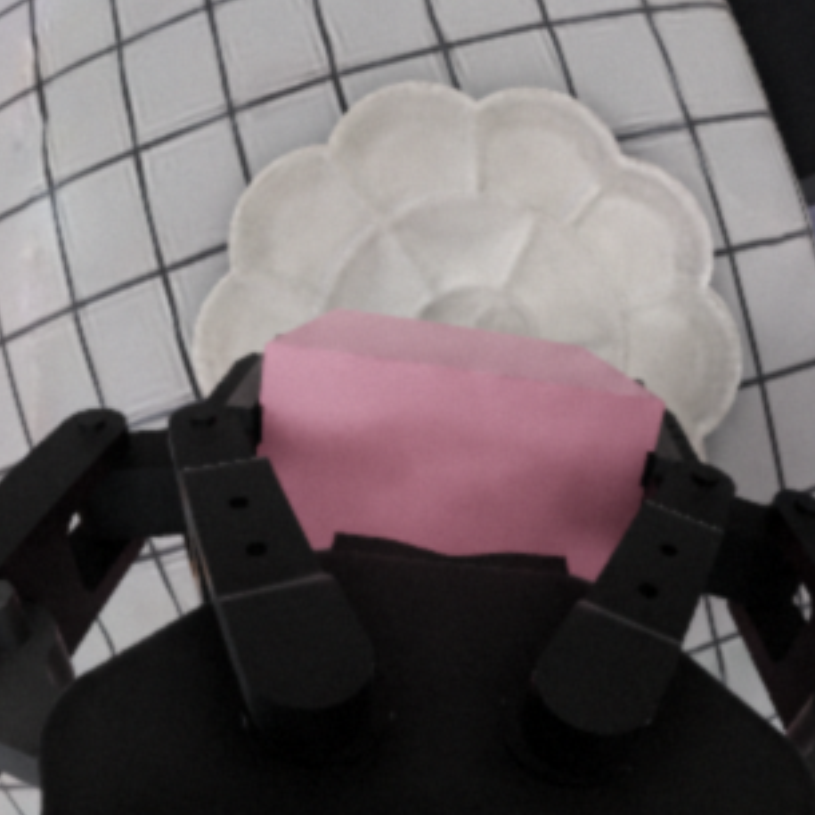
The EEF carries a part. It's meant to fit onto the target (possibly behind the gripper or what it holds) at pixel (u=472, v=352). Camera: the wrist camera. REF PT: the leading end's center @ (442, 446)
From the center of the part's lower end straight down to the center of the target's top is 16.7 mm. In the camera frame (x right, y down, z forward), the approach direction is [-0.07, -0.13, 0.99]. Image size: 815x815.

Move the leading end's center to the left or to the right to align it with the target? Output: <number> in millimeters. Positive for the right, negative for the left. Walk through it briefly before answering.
Leading end at (442, 446), target at (472, 352)
Gap along the axis ≈ 16.7 mm
Pushed straight on, it lands at (442, 437)
Its miss has a component of 30.5 px to the left
Scale that way ≈ 3.26 px/mm
Offset = 30.5 / 3.26 = 9.4 mm
Answer: 9.4
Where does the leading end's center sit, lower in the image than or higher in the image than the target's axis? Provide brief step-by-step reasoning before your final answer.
Leading end at (442, 446), target at (472, 352)
Gap along the axis ≈ 16.7 mm
Pushed straight on, it lands at (442, 437)
Its miss has a component of 85.3 px toward the bottom of the picture
Scale that way ≈ 3.25 px/mm
Offset = 85.3 / 3.25 = 26.2 mm
Answer: Lower
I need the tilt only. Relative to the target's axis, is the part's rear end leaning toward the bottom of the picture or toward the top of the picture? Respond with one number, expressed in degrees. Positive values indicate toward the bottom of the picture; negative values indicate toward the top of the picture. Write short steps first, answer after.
Leading end at (442, 446)
50 mm back along its center line: (438, 515)
If it were straight, that would be at (439, 486)
The difference has a component of 29.2 px toward the bottom of the picture
At about 4.63 px/mm, that's 29.2 / 4.63 = 6.3 mm
Its rear end leans asin(6.3 / 50) = 7° that way, so its leading end points toward the top of the picture
Answer: 7
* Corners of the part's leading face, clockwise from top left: (335, 307), (585, 346), (539, 570), (311, 538)
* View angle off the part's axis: 17°
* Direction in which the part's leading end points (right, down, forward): [-0.06, -0.25, 0.97]
